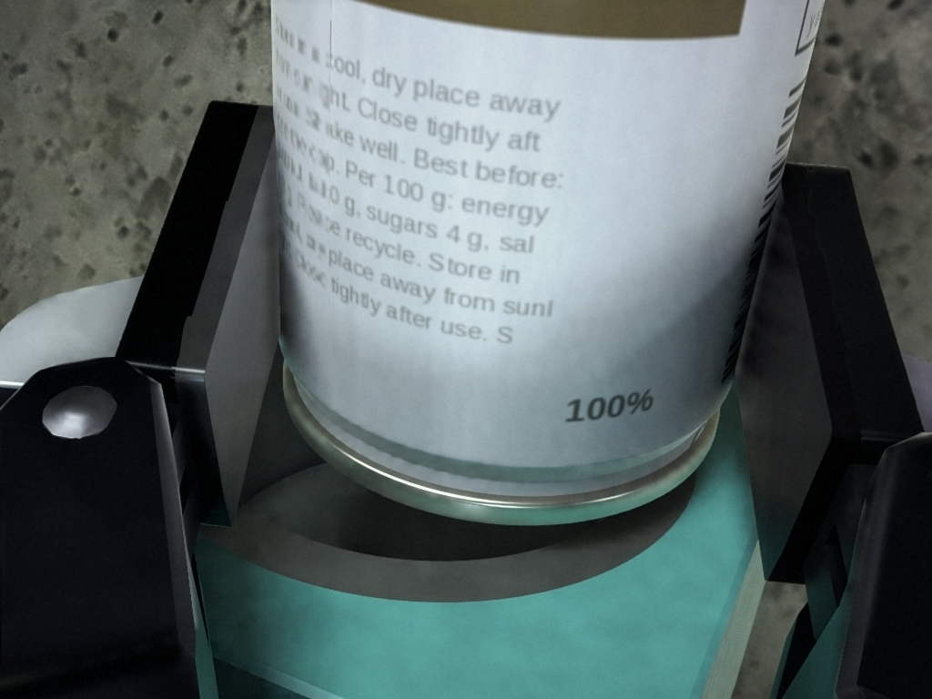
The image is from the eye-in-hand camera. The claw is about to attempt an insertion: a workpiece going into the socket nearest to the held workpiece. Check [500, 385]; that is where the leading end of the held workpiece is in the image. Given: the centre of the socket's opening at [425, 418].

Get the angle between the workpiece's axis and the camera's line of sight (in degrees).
56.8°

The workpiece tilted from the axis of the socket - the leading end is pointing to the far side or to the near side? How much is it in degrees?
far side, 3.6°

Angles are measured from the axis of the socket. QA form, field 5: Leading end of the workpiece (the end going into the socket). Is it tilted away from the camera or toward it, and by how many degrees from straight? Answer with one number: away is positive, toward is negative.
3.6°

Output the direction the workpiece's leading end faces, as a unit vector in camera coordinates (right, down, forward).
[-0.07, 0.85, 0.52]

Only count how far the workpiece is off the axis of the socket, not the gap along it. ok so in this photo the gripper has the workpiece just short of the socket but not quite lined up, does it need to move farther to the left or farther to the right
farther to the left

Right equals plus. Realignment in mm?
-8.7 mm

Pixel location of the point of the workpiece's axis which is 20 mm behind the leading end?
[517, 233]

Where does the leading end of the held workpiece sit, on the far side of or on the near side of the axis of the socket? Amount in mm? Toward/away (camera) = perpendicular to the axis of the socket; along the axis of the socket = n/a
near side, 1.0 mm

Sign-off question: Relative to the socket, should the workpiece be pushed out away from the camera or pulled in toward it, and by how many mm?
Out away from the camera, 1.0 mm

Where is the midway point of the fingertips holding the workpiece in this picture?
[523, 186]

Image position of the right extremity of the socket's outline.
[645, 438]

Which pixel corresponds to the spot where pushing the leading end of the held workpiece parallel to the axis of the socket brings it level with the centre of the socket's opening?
[495, 429]

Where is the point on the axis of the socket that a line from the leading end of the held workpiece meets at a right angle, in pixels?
[428, 374]
